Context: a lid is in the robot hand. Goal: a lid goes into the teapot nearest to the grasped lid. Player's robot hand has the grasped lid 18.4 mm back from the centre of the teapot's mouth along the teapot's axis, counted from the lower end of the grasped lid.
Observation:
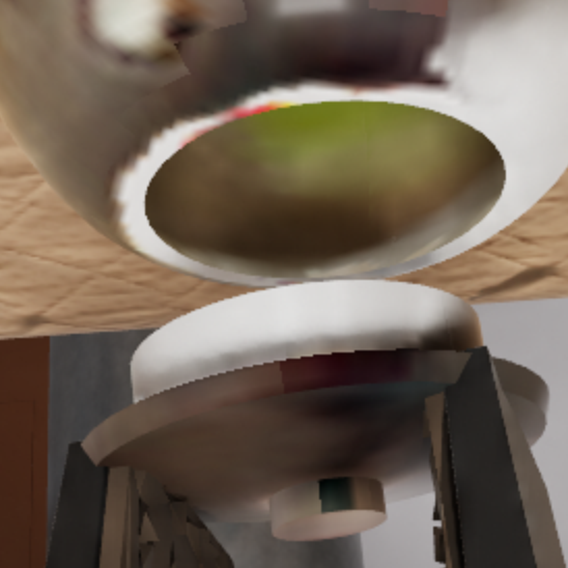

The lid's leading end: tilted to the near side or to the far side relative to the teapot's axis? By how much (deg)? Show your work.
If it were straight, the lid would be seen about 68° from end-on
It's seen about 70° from end-on
Its tail end leans 70 - 68 = 2° to the far side, so its leading end points to the near side
Answer: 2° to the near side

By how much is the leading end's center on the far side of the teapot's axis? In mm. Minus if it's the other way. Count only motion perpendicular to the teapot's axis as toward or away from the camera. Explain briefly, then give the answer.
Leading end at (307, 353), teapot at (327, 199)
Gap along the axis ≈ 18.4 mm
Pushed straight in, it lands at (293, 194)
Its miss has a component of 9.2 px to the near side
Scale that way ≈ 4.43 px/mm
Offset = 9.2 / 4.43 = 2.1 mm
Answer: -2.1

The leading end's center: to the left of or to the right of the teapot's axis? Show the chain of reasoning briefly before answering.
Leading end at (307, 353), teapot at (327, 199)
Gap along the axis ≈ 18.4 mm
Pushed straight in, it lands at (293, 194)
Its miss has a component of 33.2 px left
Scale that way ≈ 9.2 px/mm
Offset = 33.2 / 9.2 = 3.6 mm
Answer: left
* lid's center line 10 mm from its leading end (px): (320, 449)
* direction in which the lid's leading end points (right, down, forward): [-0.15, -0.88, 0.45]
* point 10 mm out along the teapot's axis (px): (336, 282)
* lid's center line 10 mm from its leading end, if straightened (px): (316, 448)
